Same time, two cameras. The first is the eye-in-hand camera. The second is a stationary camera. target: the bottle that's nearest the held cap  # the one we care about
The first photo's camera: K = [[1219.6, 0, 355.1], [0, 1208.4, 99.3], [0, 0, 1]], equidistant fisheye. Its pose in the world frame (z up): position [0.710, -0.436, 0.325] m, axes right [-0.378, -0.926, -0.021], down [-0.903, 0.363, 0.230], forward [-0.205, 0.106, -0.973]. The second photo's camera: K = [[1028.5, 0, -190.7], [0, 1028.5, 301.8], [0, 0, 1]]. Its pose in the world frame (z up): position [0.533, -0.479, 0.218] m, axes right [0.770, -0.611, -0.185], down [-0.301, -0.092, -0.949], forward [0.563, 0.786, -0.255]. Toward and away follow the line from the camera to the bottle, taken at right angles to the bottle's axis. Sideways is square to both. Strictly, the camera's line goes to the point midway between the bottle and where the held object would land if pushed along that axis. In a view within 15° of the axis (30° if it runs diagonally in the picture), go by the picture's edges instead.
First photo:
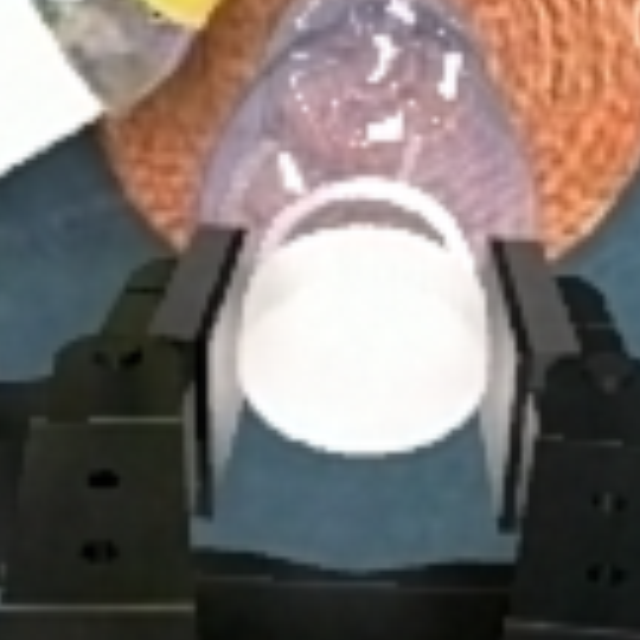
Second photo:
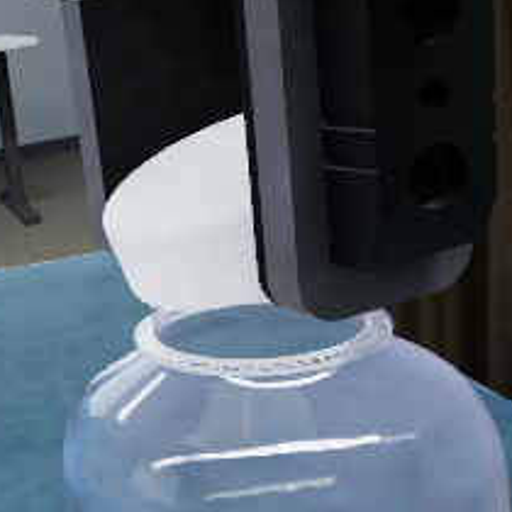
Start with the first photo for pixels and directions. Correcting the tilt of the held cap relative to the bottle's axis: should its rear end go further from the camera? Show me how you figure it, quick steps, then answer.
If it were straight, the held cap would be seen about 24° from end-on
It's seen about 44° from end-on
Its rear end leans 44 - 24 = 20° further from the camera, so its leading end points nearer to the camera
So: no

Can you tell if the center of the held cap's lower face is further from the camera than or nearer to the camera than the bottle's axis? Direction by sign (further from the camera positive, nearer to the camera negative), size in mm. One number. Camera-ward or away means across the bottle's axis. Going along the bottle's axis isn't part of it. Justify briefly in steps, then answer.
The first photo: leading end at (365, 317), bottle at (364, 284)
The second photo: leading end at (251, 238), bottle at (256, 323)
Let g be the gap along the axis, d the offset away from the first photo's camera, and s the offset to the right in the first photo
s ≈ 0.3 mm
In the first photo it looks 4.3 mm out along the axis: 0.38 g + 0.93 d = 4.3
In the second photo it looks 10.8 mm out along the axis: 0.95 g - 0.19 d - 0.26 s = 10.8
Solving: g = 11.4 mm, d = -0.1 mm
So: -0.1
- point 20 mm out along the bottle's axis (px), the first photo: (361, 345)
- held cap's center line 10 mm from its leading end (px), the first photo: (362, 373)
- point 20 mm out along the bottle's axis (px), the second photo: (244, 172)
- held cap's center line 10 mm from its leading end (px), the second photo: (221, 171)
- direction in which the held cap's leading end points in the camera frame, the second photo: [0.51, 0.81, 0.30]
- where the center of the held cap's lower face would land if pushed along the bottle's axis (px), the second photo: (258, 324)
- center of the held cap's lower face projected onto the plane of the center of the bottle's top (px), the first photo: (366, 284)
